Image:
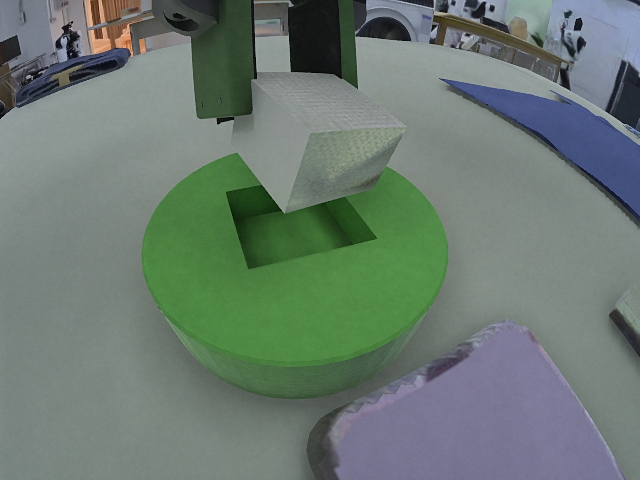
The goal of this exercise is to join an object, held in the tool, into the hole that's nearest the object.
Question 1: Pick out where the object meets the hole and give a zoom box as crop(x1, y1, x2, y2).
crop(160, 30, 430, 300)
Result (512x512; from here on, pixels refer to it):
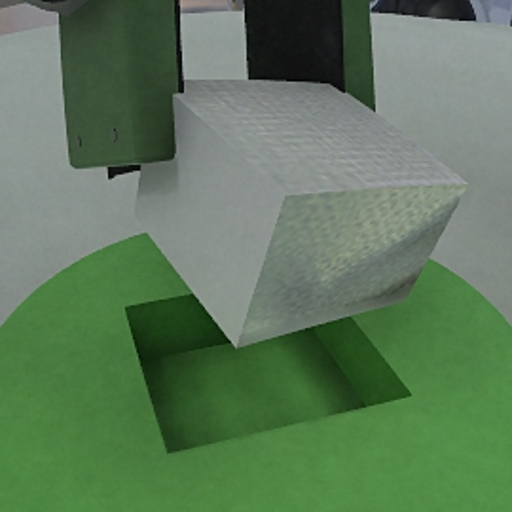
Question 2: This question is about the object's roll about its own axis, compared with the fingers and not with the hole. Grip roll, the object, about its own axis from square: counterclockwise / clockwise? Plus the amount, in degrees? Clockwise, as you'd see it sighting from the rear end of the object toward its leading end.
3° clockwise
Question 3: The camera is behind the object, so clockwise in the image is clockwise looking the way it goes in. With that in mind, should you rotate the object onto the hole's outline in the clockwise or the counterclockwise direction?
Rotate it in the clockwise direction.
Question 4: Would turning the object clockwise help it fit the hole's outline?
Yes.
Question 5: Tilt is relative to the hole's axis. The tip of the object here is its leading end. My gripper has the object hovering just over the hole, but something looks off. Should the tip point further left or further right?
Further right.
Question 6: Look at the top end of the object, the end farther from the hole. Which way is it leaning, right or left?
Right
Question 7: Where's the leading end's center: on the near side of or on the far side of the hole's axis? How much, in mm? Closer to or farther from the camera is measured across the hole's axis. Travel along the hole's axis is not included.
4.0 mm to the far side
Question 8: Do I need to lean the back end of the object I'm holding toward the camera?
No.
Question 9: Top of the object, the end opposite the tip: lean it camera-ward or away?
Away
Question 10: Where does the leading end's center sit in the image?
(270, 255)
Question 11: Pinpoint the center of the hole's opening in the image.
(255, 346)
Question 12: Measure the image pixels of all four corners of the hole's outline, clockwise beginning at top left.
(125, 306), (322, 272), (411, 396), (157, 456)
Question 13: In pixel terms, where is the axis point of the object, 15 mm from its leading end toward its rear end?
(302, 164)
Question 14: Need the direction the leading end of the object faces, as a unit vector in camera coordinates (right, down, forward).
[-0.30, 0.61, 0.74]
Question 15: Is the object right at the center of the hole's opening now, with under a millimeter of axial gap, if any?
no
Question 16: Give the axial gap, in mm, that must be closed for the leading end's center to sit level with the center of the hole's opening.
13.3 mm
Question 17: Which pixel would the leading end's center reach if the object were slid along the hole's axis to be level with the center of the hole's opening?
(269, 330)
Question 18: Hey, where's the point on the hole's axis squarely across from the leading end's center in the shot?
(254, 270)
